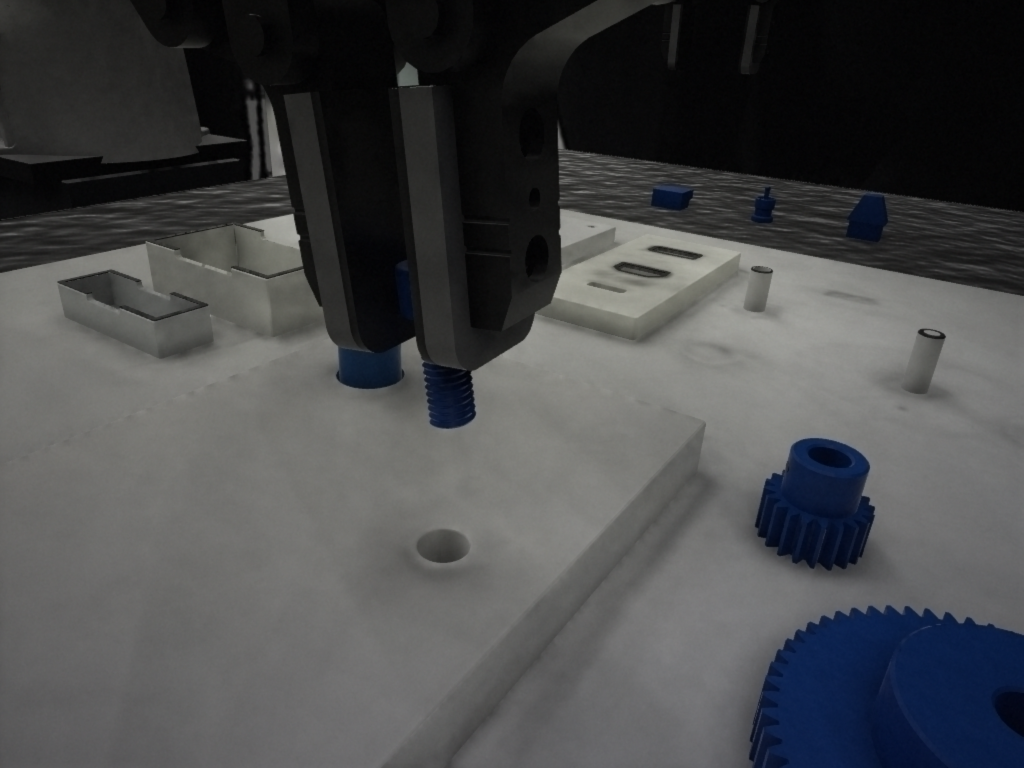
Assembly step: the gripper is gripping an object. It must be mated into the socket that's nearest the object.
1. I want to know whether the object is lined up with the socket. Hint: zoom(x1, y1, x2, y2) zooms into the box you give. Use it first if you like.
zoom(250, 260, 590, 600)
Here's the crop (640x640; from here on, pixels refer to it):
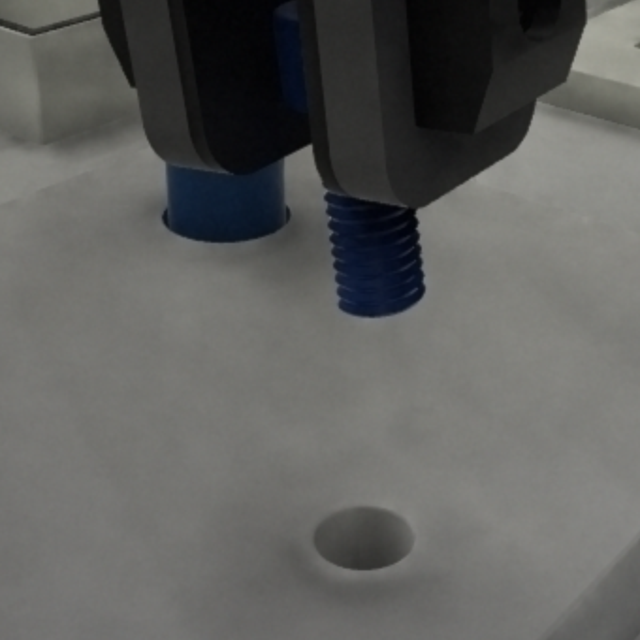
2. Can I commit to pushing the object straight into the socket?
Not yet. Tilt the object's top 7° right and 5° closer to the camera, pivoting on its lower end. Shift the object 1.3 mm left and 4.9 mm closer to the camera. Then slide it straight in.
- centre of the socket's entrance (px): (364, 535)
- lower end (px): (382, 300)
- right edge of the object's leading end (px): (427, 296)
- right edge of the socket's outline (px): (414, 535)
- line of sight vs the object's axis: 66°
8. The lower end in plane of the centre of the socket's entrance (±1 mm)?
no
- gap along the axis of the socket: 21.8 mm
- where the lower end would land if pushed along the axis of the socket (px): (379, 502)
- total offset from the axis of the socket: 5.1 mm
